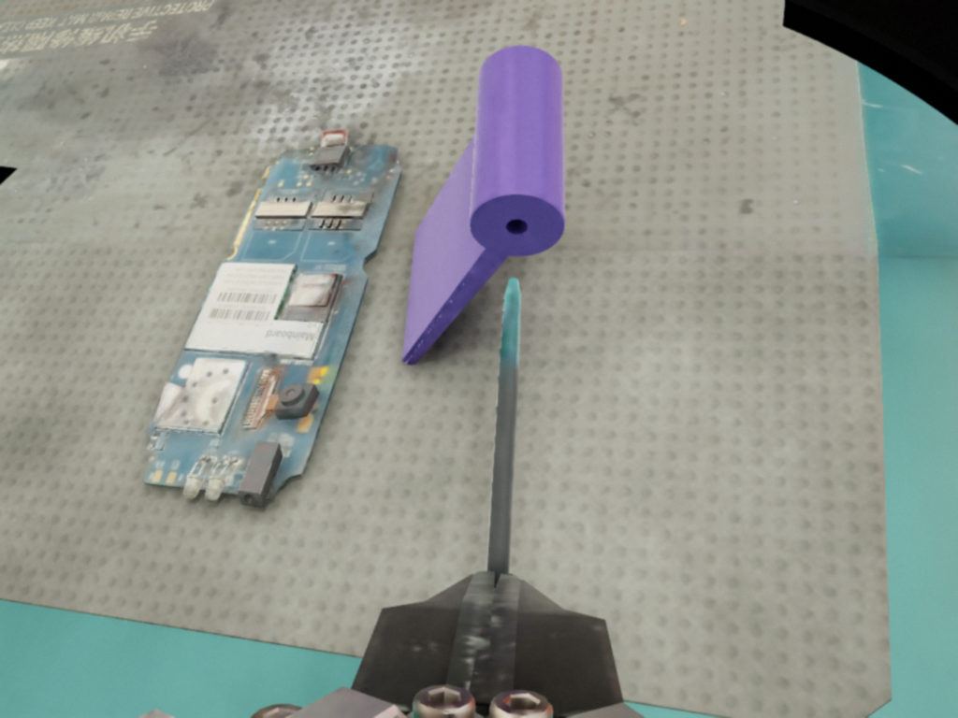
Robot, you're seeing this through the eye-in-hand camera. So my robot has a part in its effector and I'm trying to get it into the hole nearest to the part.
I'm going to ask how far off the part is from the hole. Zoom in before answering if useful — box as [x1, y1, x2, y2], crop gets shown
[410, 200, 680, 470]
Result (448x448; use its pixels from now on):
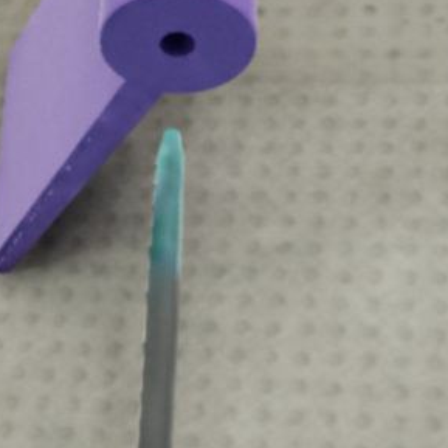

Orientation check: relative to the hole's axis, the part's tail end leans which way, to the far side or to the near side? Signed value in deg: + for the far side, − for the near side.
1

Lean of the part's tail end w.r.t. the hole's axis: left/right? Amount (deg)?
1° left

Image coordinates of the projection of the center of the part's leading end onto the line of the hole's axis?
(175, 109)

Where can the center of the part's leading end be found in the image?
(171, 133)

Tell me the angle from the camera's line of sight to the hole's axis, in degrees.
49

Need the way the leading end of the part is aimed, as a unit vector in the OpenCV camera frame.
[0.06, -0.85, 0.52]

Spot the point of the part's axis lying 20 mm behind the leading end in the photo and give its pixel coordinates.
(164, 274)

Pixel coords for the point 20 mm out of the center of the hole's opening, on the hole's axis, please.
(174, 177)

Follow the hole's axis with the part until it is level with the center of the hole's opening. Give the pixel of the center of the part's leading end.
(173, 69)

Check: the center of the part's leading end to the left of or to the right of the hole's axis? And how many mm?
0.4 mm left

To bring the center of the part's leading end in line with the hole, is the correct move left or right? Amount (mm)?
0.4 mm right

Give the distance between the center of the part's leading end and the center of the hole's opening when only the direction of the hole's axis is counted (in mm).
10.0

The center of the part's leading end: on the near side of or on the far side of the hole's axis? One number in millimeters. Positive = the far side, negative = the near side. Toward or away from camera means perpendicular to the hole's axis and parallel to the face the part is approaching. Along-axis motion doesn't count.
4.8

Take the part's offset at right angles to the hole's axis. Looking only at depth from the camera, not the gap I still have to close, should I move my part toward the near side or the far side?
Toward the near side.

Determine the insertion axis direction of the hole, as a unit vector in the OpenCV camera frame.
[0.04, -0.85, 0.53]

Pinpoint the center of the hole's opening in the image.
(177, 44)
